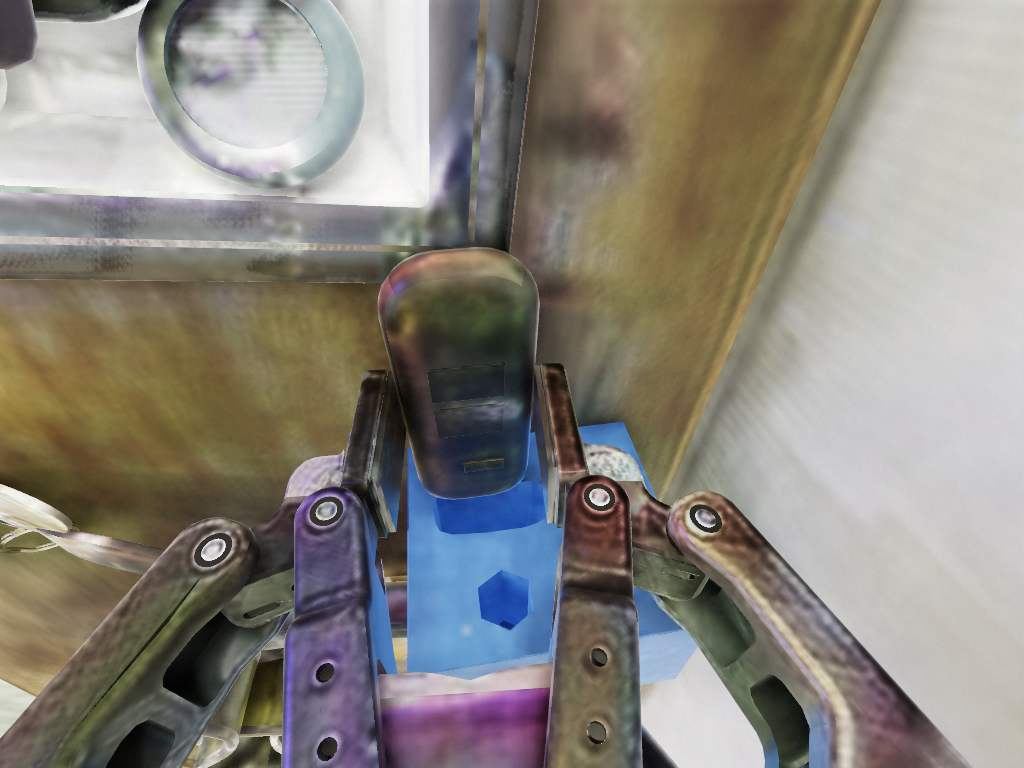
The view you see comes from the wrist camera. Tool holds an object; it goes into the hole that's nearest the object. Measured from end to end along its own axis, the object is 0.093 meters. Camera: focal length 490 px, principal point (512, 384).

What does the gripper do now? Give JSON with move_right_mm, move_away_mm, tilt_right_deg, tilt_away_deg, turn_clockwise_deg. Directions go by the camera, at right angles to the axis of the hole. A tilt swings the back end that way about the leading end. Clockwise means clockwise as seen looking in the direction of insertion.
{"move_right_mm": 5.4, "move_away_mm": -7.1, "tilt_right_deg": 0, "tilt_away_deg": 6, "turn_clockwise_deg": 0}
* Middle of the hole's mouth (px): (492, 507)
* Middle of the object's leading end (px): (475, 486)
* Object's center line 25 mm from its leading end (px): (471, 446)
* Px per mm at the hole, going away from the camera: 2.5
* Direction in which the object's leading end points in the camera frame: [-0.01, 0.66, 0.75]
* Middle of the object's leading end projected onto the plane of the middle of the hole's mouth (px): (475, 491)
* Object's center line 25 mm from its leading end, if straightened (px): (470, 439)
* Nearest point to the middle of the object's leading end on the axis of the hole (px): (492, 502)
